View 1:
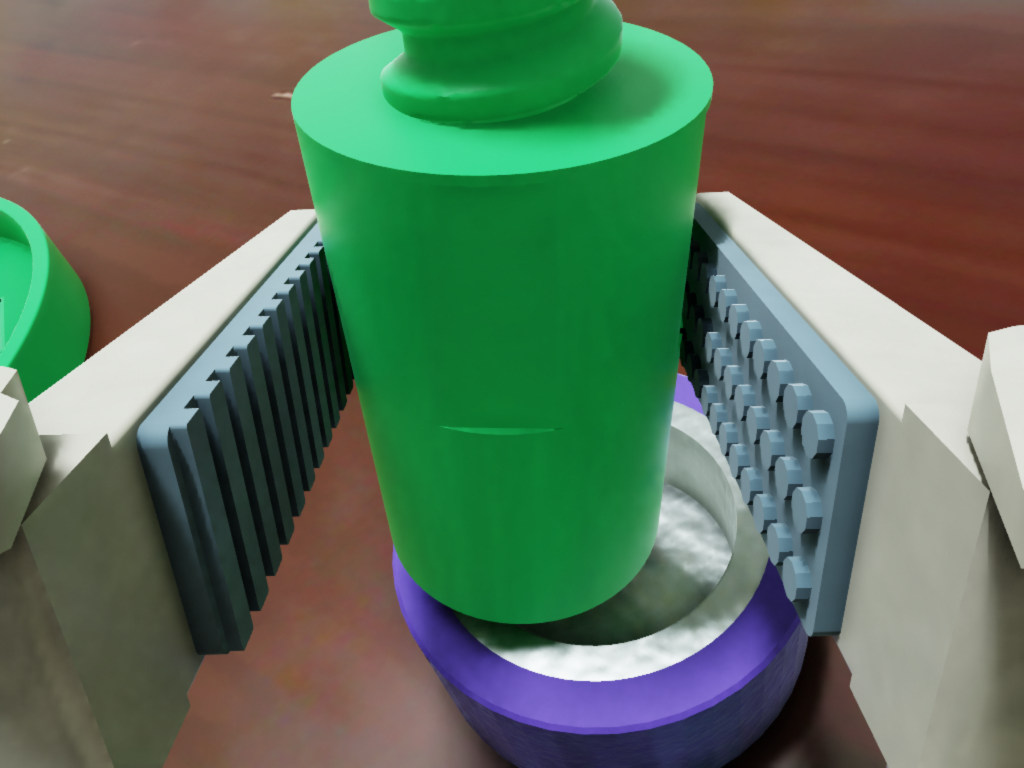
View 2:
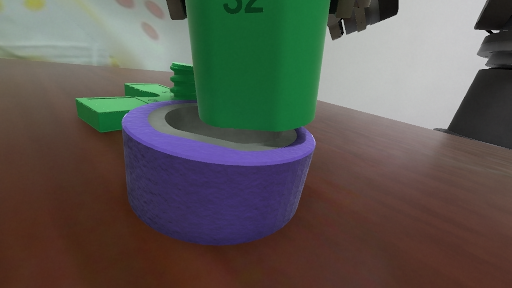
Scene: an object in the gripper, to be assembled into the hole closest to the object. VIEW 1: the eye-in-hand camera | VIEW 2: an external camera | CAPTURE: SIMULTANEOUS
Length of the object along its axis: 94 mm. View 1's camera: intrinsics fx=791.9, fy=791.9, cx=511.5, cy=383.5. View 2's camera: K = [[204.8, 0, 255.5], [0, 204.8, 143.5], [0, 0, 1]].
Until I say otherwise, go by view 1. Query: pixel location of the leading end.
[523, 505]
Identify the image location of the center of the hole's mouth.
[595, 515]
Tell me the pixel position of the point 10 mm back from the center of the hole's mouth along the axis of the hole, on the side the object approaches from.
[587, 478]
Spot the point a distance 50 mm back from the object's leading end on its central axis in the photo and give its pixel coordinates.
[508, 225]
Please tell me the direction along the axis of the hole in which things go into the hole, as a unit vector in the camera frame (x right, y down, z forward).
[0.19, 0.68, 0.71]
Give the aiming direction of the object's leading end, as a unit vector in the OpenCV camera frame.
[0.04, 0.75, 0.66]
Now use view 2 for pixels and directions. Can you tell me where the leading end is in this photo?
[256, 111]
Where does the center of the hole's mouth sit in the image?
[227, 120]
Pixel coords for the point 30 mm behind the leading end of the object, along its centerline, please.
[257, 17]
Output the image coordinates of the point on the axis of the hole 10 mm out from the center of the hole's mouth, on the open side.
[230, 94]
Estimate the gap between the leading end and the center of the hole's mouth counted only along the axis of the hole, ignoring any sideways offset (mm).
5.7 mm
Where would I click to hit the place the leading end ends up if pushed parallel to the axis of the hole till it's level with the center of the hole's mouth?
[254, 125]
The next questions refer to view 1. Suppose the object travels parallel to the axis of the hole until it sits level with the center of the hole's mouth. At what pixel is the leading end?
[530, 525]
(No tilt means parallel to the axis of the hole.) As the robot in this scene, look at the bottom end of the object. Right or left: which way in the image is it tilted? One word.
left
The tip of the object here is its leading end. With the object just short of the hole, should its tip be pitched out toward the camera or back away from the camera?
Back away from the camera
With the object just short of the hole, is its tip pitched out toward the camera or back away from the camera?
Out toward the camera
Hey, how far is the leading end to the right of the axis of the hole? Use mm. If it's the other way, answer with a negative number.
-10.6
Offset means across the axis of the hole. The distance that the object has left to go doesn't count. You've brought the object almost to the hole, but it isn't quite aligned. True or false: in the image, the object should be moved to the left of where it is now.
False
